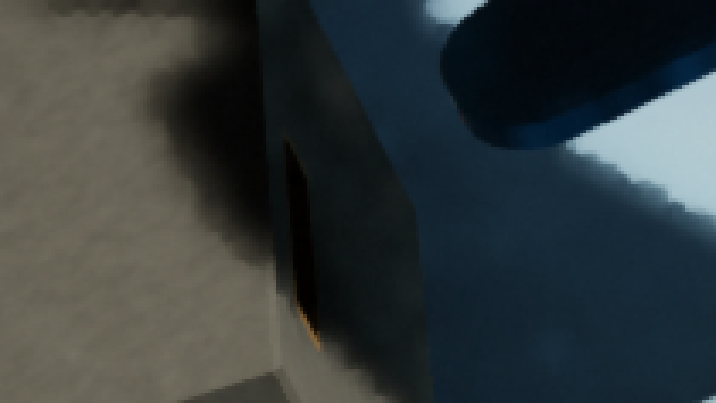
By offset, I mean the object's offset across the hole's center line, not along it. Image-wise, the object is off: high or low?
High
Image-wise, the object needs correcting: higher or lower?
Lower
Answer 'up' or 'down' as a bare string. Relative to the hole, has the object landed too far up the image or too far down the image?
up
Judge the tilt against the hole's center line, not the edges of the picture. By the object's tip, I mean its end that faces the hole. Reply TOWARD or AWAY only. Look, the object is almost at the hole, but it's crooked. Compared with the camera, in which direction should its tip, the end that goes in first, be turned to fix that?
AWAY
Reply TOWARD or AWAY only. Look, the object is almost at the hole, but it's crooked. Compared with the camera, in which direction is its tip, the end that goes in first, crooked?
TOWARD
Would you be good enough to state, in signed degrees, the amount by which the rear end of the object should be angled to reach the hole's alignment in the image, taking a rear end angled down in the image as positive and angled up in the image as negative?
+7°
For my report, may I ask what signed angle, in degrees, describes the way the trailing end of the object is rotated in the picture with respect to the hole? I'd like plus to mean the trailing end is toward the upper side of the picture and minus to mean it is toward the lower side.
+7°
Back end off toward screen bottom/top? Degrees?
Toward screen top, 7°
